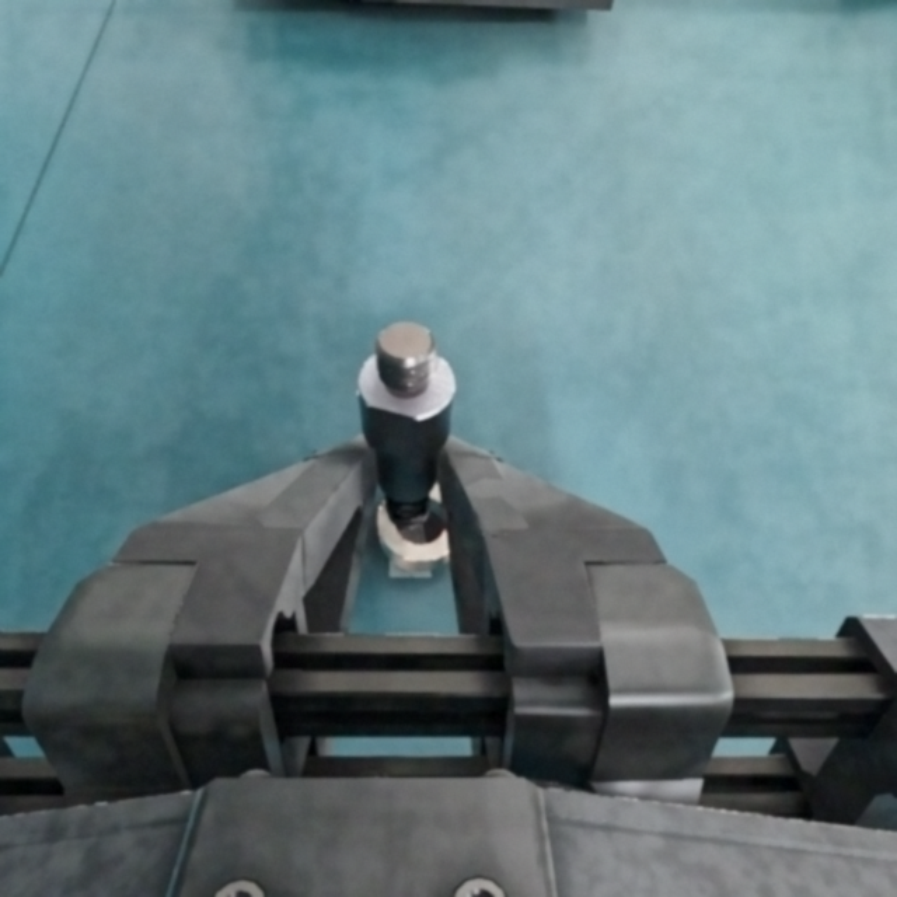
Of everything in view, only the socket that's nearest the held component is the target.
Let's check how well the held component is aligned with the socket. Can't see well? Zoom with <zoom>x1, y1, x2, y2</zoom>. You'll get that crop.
<zoom>310, 420, 500, 610</zoom>
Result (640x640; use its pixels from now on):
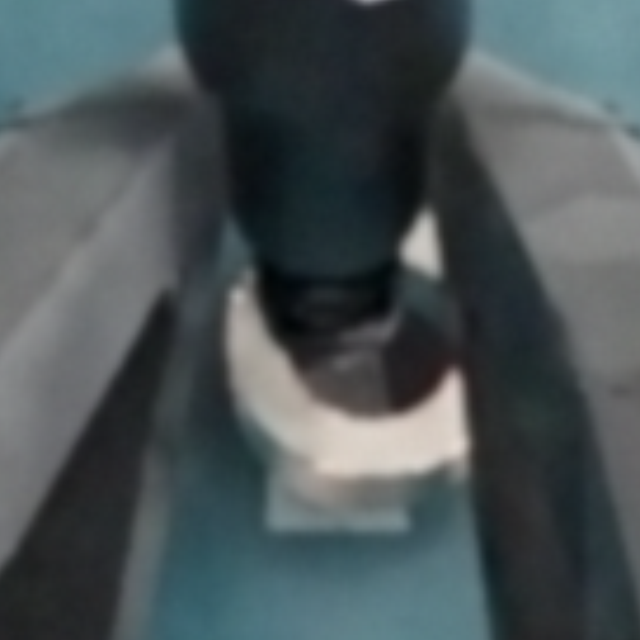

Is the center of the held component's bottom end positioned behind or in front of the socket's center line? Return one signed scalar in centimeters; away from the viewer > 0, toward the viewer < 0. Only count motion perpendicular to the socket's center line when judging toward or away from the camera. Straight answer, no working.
-0.22

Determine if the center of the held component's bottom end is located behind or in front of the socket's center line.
In front

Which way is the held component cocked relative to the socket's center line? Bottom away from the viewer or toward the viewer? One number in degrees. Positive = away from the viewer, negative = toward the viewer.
-6.2

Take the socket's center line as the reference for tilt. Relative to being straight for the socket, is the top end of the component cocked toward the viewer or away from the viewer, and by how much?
Away from the viewer, 6.2°

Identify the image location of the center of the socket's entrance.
(372, 336)

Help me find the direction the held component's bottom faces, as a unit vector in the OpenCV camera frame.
[-0.05, 0.57, 0.82]

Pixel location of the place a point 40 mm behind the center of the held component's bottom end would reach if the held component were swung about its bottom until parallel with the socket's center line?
(325, 73)

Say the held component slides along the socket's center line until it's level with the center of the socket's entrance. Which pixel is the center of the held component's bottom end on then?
(331, 360)
